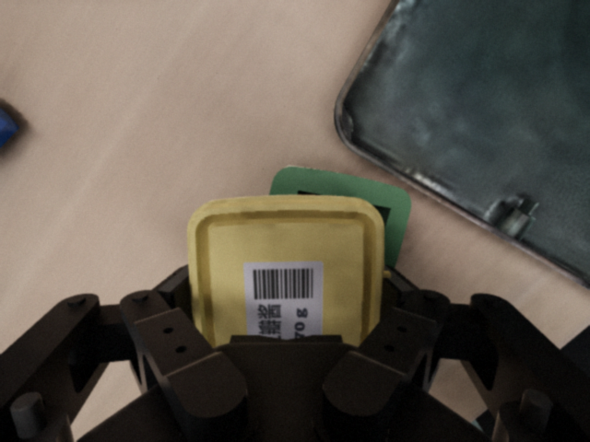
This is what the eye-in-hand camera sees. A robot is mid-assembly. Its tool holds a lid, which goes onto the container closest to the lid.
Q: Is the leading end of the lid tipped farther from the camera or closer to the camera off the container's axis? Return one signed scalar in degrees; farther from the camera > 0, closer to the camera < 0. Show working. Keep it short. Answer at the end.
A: If it were straight, the lid would be seen about 31° from end-on
It's seen about 30° from end-on
Its back end leans 31 - 30 = 1° closer to the camera, so its leading end points farther from the camera
So: 1
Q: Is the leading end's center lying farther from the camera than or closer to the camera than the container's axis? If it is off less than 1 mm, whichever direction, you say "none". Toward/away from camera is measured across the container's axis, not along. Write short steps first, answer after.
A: Leading end at (291, 304), container at (327, 258)
Gap along the axis ≈ 32.5 mm
Pushed straight on, it lands at (290, 269)
Its miss has a component of 5.1 px farther from the camera
Scale that way ≈ 1.86 px/mm
Offset = 5.1 / 1.86 = 2.7 mm
So: Farther
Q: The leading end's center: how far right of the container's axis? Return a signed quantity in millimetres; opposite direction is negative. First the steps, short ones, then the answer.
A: Leading end at (291, 304), container at (327, 258)
Gap along the axis ≈ 32.5 mm
Pushed straight on, it lands at (290, 269)
Its miss has a component of 38.6 px left
Scale that way ≈ 2.02 px/mm
Offset = 38.6 / 2.02 = 19.1 mm
So: -19.1
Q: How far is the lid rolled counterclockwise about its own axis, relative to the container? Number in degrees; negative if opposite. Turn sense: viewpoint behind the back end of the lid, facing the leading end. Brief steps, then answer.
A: Across its leading end, its midline runs from (194, 306) to (387, 301)
Matched to the container, that would run from (194, 289) to (384, 317)
So it's rolled about 11° counterclockwise
So: 11
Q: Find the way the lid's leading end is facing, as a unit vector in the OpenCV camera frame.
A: [-0.03, -0.27, 0.96]
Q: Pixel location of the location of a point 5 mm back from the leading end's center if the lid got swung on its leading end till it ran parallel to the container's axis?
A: (291, 310)
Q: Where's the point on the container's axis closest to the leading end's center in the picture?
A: (337, 290)
